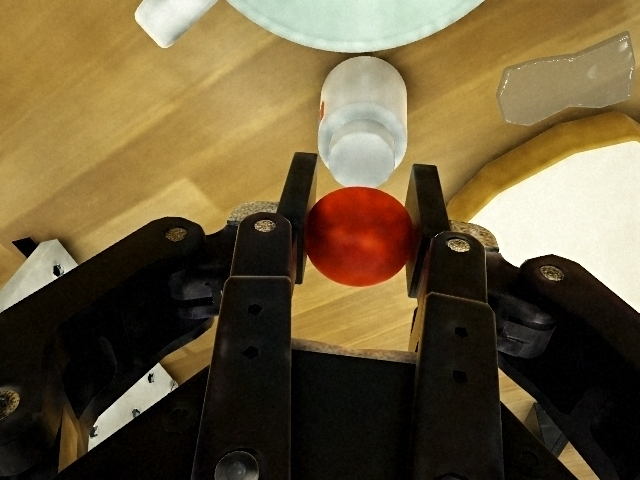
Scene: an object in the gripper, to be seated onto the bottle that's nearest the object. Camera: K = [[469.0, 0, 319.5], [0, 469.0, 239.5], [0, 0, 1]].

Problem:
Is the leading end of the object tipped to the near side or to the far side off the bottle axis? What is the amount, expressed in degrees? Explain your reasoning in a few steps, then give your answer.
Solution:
If it were straight, the object would be seen about 39° from end-on
It's seen about 37° from end-on
Its rear end leans 39 - 37 = 2° to the near side, so its leading end points to the far side
Answer: Far side, 2°
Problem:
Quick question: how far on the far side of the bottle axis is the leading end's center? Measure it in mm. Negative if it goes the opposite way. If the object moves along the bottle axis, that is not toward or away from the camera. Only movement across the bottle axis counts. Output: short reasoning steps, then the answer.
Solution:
Leading end at [358, 231], bottle at [361, 163]
Gap along the axis ≈ 31.7 mm
Pushed straight on, it lands at [360, 170]
Its miss has a component of 7.0 px to the far side
Scale that way ≈ 2.64 px/mm
Offset = 7.0 / 2.64 = 2.7 mm
Answer: 2.7
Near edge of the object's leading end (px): [360, 185]
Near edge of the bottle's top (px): [362, 132]
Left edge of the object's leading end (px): [305, 229]
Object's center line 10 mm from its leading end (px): [357, 254]
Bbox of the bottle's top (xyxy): [327, 132, 395, 191]
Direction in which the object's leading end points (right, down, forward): [0.10, -0.61, 0.79]
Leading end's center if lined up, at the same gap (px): [359, 223]
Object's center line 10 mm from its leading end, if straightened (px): [357, 255]
